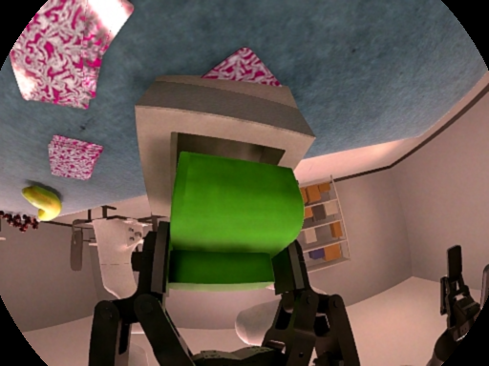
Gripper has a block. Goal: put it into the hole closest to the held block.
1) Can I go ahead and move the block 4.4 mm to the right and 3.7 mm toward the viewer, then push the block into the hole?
No. That move goes the wrong way. Shift the block 4.4 mm to the left and 3.7 mm toward the viewer. Then push it straight in.

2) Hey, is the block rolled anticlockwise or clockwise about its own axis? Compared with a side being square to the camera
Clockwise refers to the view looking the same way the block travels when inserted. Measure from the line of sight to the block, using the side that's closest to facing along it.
Clockwise
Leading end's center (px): [227, 195]
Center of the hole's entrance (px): [219, 179]
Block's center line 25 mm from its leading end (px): [229, 231]
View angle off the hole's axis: 50°
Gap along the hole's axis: 10.1 mm
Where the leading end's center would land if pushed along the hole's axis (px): [226, 183]
